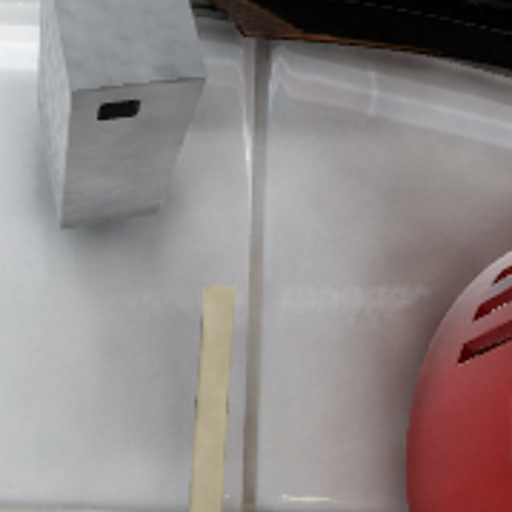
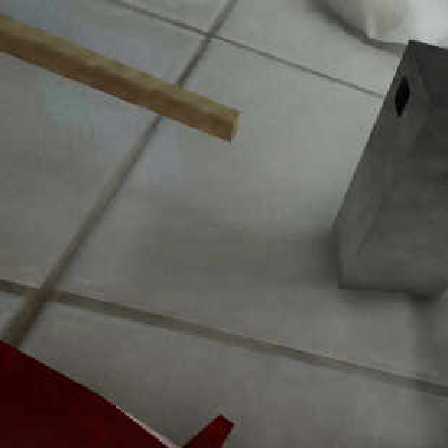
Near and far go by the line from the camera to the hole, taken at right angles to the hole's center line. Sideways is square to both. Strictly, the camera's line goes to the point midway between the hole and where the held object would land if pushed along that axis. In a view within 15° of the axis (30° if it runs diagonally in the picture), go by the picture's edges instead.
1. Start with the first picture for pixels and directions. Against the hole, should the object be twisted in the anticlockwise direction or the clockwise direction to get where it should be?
clockwise

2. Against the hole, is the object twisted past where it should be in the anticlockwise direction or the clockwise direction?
anticlockwise

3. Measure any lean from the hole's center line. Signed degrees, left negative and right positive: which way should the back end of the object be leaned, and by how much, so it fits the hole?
+15°

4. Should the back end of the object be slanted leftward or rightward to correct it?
It should be slanted rightward.

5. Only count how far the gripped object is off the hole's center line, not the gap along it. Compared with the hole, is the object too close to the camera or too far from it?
Too far

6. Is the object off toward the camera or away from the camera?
away from the camera

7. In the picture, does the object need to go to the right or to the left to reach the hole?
It needs to go to the left.

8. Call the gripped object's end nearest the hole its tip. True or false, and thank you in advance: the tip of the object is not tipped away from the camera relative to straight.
False

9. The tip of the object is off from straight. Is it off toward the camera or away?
away
